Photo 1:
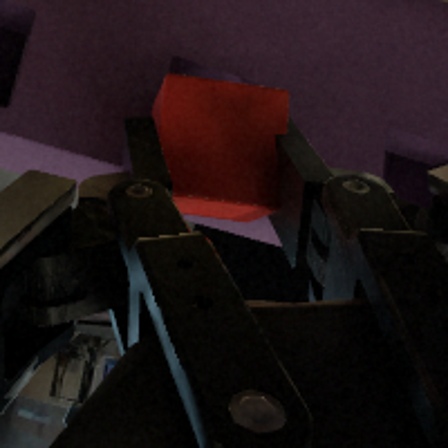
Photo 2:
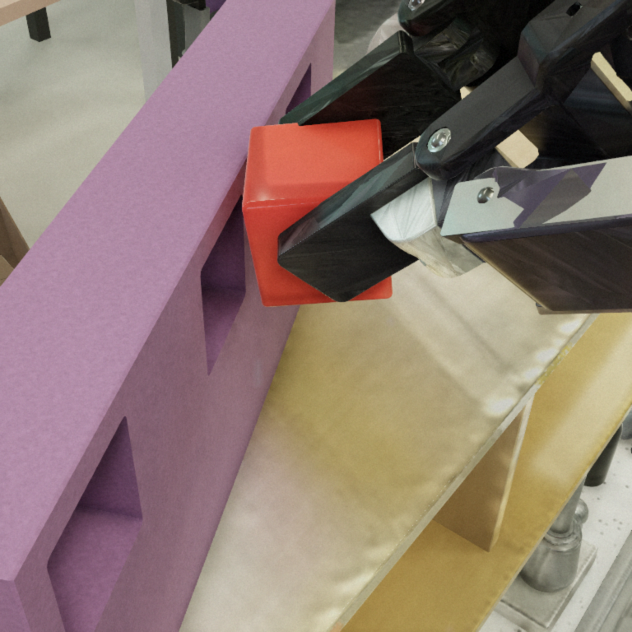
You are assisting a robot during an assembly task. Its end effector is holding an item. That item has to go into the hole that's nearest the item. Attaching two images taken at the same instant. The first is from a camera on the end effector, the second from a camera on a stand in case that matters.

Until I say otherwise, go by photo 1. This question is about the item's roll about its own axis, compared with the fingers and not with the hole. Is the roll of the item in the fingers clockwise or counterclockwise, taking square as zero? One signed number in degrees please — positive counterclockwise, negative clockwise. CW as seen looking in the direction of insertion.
-9
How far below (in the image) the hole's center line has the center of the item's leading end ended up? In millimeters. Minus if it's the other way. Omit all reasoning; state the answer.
16
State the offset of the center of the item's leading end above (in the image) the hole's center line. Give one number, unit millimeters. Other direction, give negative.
-16
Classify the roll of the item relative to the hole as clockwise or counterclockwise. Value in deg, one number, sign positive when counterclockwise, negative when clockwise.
5
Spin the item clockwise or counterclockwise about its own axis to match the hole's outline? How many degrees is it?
Clockwise, 5°
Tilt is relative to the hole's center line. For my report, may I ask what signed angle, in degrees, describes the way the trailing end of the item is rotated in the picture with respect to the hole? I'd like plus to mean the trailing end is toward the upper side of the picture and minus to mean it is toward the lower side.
-5°
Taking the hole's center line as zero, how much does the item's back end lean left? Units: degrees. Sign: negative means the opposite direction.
13
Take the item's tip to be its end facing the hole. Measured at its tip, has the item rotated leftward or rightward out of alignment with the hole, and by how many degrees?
Rightward, 13°
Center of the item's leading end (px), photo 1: [200, 162]
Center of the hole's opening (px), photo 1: [213, 117]
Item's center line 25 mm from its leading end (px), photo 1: [219, 143]
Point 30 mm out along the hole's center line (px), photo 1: [263, 79]
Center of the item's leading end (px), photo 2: [255, 217]
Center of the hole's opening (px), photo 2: [225, 284]
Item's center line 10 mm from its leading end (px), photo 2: [300, 213]
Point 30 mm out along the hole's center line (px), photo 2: [351, 304]
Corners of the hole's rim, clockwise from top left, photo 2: [242, 192], [245, 294], [208, 378], [199, 272]
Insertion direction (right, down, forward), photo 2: [-0.98, -0.16, 0.15]
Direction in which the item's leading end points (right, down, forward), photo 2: [-0.99, 0.07, 0.08]
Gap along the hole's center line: 7 mm
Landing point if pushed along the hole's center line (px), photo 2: [227, 213]
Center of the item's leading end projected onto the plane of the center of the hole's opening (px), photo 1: [191, 168]
